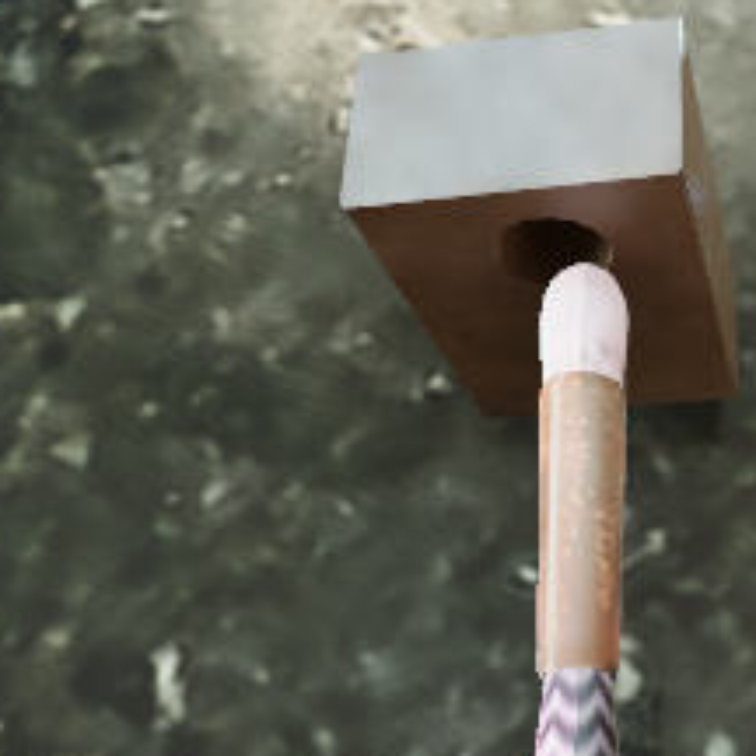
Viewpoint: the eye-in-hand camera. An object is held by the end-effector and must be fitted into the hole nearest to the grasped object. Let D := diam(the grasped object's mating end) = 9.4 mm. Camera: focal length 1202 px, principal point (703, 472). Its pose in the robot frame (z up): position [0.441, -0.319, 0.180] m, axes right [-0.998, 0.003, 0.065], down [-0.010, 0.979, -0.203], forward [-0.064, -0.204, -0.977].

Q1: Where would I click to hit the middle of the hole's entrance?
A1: (553, 253)
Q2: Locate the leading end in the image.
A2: (585, 269)
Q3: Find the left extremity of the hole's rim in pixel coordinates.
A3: (492, 250)
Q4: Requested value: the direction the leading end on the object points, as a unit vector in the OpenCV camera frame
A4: [-0.03, -0.90, 0.43]
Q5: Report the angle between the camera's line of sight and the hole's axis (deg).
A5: 55°
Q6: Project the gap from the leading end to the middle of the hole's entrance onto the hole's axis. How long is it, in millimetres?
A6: 3.2 mm
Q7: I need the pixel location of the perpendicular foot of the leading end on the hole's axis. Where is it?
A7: (552, 277)
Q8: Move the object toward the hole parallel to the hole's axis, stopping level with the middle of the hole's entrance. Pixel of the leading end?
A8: (586, 245)
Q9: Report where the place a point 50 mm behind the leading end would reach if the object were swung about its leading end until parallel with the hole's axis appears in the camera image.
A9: (573, 715)
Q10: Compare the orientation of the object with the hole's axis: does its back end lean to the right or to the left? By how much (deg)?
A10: 0°
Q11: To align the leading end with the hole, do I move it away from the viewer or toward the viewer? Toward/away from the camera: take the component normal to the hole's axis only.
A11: Away
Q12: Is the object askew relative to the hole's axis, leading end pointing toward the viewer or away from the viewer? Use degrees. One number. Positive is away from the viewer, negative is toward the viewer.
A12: +1
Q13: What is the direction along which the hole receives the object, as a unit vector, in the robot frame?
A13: [0.00, -0.98, -0.22]
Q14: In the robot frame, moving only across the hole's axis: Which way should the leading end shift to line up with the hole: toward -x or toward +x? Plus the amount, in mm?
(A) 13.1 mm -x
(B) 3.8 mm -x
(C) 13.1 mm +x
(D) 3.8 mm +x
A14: D
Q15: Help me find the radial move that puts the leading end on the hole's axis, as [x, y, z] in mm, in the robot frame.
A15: [3.8, 0.4, -1.7]
